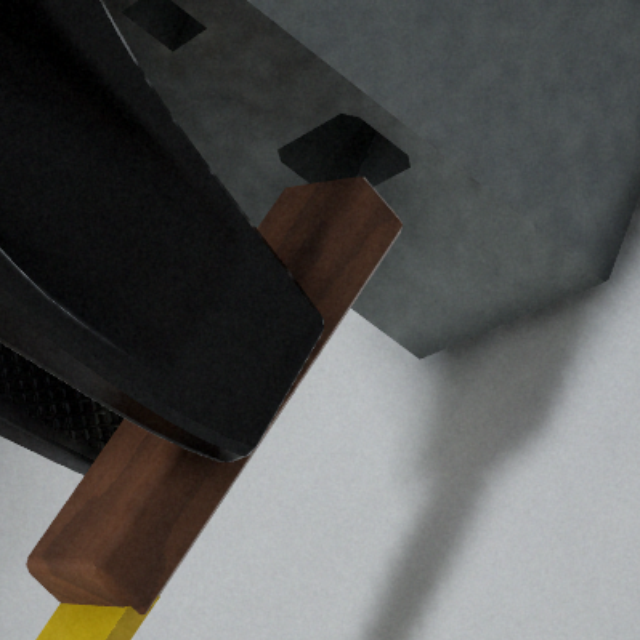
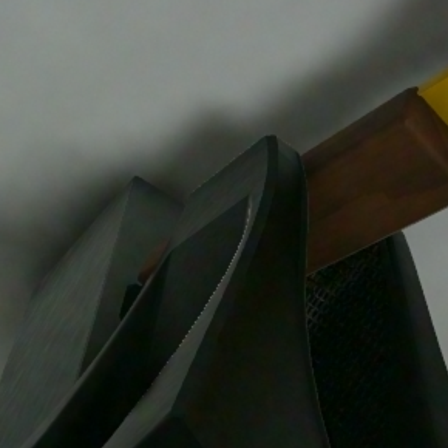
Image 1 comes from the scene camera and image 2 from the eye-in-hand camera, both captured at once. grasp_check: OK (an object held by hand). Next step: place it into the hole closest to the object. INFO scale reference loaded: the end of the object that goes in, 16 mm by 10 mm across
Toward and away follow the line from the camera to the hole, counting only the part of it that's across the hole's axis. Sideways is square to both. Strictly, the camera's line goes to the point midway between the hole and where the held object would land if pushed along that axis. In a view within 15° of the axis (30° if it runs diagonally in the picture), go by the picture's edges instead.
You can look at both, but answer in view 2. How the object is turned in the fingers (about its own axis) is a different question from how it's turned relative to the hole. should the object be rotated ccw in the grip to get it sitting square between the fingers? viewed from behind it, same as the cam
yes
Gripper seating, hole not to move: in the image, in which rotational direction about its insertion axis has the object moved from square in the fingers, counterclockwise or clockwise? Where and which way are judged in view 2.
Clockwise
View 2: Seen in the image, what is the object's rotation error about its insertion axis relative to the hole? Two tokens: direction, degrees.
clockwise 10
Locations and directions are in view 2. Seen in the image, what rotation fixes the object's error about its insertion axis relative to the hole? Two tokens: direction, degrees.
anticlockwise 10
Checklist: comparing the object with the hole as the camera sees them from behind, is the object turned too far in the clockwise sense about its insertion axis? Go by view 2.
Yes
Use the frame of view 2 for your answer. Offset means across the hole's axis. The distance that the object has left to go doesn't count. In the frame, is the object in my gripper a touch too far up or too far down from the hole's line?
up
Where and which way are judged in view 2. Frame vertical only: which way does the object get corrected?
Toward the bottom
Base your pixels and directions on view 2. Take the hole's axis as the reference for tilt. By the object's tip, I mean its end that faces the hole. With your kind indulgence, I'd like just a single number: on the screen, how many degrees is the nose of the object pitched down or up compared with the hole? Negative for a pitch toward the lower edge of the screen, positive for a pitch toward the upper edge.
+9°
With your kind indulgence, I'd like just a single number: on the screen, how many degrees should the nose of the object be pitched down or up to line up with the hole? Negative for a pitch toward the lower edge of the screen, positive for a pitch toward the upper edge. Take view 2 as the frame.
-9°
